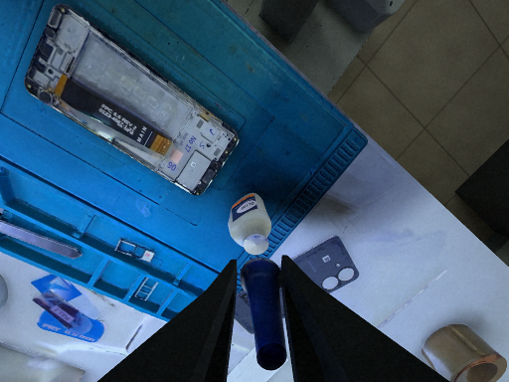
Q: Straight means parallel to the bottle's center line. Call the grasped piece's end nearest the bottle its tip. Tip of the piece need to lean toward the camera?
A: Yes
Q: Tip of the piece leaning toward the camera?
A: No
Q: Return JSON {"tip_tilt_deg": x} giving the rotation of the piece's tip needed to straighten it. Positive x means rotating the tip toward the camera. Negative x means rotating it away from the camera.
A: {"tip_tilt_deg": 10}
